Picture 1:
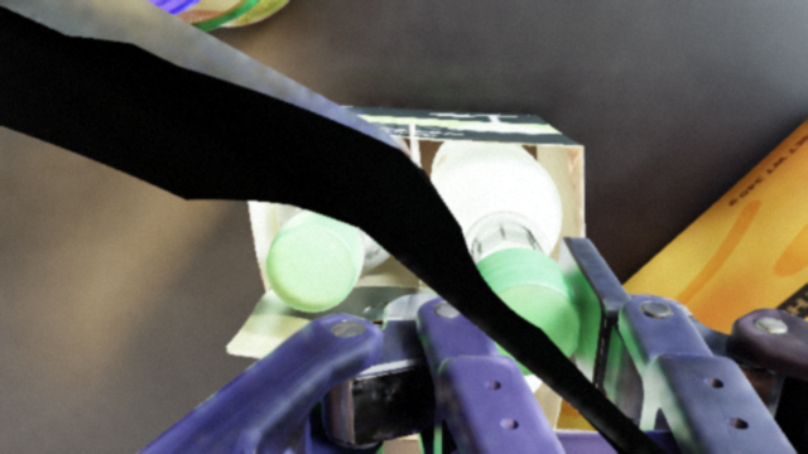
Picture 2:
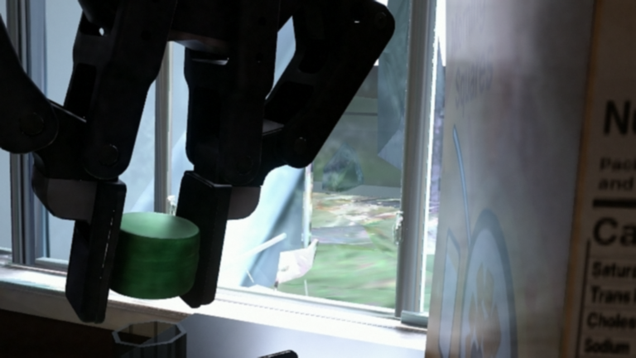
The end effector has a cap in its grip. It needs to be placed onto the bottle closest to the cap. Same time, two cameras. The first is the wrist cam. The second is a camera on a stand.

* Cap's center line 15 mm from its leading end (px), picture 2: [154, 232]
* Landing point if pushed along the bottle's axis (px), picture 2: [147, 332]
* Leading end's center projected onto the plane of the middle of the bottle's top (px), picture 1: [509, 273]
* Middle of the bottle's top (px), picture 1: [510, 274]
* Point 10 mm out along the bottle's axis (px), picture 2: [149, 298]
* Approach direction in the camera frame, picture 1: [0.06, -0.24, 0.97]
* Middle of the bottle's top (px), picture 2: [149, 332]
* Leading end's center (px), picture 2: [148, 282]
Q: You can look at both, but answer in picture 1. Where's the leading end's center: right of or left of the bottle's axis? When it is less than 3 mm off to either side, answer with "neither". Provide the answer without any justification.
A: neither
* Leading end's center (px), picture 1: [514, 292]
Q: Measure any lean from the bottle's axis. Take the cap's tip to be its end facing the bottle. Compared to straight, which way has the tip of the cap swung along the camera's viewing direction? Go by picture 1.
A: Toward the camera
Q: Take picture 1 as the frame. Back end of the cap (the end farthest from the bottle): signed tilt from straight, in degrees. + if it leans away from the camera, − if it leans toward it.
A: 10°
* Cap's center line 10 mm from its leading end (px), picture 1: [521, 313]
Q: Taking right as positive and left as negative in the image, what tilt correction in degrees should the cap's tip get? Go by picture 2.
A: 7°
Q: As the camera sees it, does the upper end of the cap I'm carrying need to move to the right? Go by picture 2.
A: No
